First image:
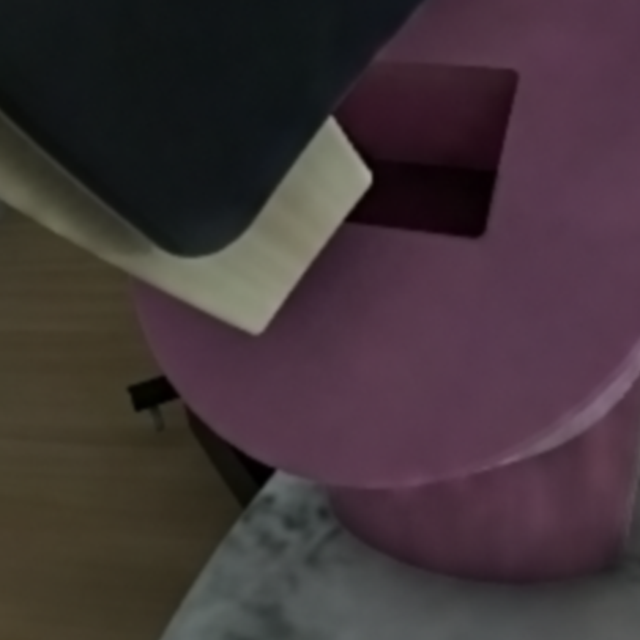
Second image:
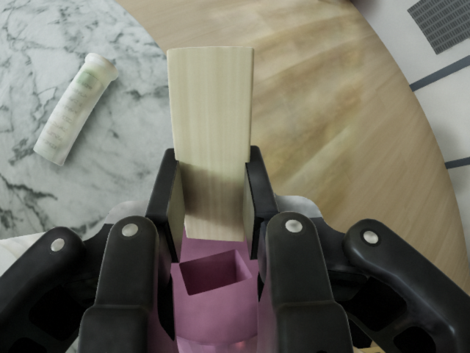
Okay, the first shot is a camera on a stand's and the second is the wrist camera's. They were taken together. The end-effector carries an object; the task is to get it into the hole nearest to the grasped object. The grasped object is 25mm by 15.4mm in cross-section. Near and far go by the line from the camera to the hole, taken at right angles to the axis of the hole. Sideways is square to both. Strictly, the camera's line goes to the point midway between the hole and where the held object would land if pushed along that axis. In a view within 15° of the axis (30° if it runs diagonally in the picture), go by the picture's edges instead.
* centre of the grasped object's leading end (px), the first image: [226, 183]
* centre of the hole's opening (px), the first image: [374, 137]
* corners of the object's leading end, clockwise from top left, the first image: [210, 63], [379, 180], [261, 341], [111, 188]
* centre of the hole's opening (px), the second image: [214, 270]
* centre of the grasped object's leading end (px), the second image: [217, 228]
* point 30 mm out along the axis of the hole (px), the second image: [210, 218]
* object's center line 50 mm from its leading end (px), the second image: [213, 118]
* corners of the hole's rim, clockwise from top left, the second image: [178, 263], [236, 248], [253, 277], [188, 296]
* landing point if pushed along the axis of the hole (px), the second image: [218, 250]
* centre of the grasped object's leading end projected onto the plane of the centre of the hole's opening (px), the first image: [299, 234]

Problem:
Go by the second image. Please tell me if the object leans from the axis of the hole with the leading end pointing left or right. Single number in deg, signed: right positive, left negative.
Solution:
0

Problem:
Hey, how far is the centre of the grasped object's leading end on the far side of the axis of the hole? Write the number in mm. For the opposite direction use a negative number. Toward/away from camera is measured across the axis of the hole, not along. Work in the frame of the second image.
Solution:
+12.7

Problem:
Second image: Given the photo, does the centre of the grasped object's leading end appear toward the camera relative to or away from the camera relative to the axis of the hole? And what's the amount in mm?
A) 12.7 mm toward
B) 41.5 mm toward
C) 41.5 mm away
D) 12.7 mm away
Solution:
D

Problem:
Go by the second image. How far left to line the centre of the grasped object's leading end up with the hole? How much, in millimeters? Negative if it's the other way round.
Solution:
+2.5

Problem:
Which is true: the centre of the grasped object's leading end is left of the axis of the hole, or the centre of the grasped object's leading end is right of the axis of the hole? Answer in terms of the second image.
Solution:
right

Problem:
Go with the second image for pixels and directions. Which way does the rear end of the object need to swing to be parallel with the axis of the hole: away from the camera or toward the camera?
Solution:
away

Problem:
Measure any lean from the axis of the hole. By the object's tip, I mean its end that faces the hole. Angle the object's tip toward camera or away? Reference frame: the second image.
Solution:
toward

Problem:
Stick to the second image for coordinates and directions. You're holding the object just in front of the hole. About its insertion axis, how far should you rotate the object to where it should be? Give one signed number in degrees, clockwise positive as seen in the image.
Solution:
-25°

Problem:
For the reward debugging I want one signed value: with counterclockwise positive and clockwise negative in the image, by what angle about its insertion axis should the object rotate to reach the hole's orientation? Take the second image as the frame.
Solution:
25°
